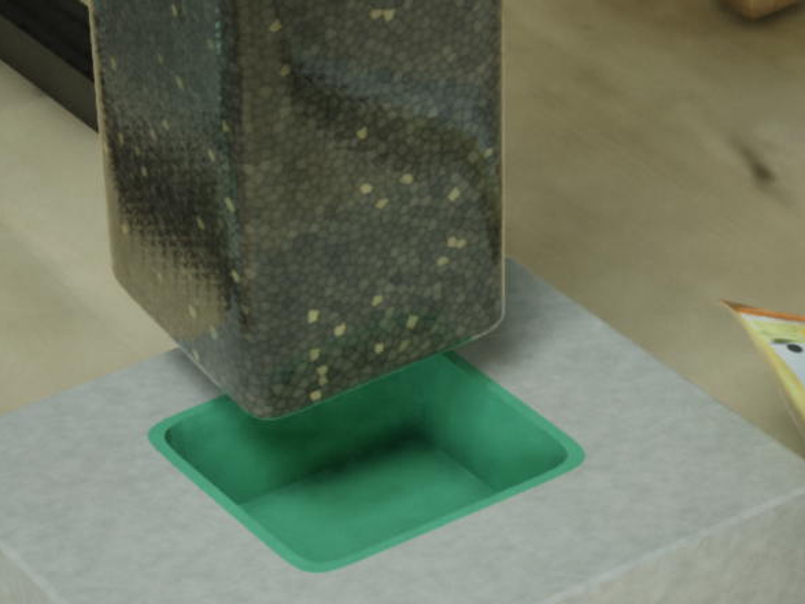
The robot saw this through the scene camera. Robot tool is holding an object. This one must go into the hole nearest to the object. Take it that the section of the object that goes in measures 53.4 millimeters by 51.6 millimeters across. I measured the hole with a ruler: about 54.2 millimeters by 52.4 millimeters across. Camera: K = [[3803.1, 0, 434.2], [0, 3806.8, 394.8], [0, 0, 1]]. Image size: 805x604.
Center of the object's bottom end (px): [306, 302]
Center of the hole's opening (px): [363, 444]
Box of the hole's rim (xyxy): [150, 329, 581, 570]
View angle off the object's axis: 53 deg
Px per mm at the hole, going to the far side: 3.2
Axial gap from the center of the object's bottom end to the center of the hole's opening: 16.8 mm
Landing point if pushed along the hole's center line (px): [316, 385]
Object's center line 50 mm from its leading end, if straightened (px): [277, 40]
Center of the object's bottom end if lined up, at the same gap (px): [354, 359]
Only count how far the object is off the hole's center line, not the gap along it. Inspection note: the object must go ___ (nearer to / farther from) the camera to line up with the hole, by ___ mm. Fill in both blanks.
Nearer to, 20.6 mm
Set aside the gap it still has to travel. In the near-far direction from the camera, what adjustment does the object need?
Move it nearer the camera.
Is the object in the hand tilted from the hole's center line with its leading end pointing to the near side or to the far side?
Far side
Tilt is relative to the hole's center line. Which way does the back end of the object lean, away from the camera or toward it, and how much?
Toward the camera, 7 degrees.
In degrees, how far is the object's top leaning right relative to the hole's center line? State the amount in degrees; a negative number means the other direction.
+3
